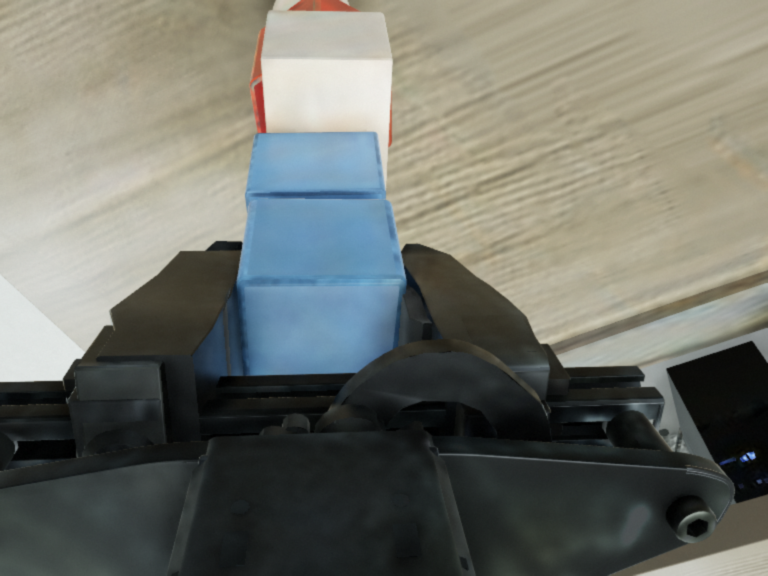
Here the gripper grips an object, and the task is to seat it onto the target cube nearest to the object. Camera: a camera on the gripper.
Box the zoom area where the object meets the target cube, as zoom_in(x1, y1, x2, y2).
zoom_in(150, 90, 420, 360)
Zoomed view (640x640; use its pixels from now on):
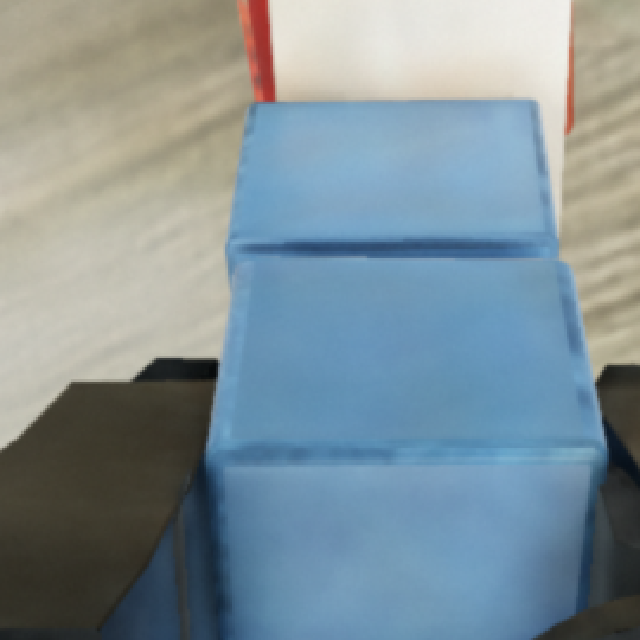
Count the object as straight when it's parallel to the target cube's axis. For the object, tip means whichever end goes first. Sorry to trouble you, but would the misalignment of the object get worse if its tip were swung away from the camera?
Yes
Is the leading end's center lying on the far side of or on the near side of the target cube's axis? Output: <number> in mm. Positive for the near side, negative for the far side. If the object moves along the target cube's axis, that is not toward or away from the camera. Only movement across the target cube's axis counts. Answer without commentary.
0.9
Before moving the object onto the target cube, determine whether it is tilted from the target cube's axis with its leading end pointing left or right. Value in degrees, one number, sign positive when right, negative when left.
0
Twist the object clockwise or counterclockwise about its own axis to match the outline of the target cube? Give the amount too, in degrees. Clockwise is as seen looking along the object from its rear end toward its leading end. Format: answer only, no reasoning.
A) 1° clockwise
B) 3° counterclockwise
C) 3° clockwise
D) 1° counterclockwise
B
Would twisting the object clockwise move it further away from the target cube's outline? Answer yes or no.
Yes
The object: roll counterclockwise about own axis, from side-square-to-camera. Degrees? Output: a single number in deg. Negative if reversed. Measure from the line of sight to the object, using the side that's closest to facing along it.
-1
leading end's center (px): [404, 401]
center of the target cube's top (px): [398, 377]
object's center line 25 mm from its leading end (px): [406, 577]
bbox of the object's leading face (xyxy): [233, 247, 574, 534]
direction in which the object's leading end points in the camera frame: [-0.08, -0.59, 0.80]
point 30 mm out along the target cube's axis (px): [397, 605]
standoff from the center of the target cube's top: 4.8 mm
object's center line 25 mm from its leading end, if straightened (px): [404, 595]
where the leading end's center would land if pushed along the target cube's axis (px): [403, 369]
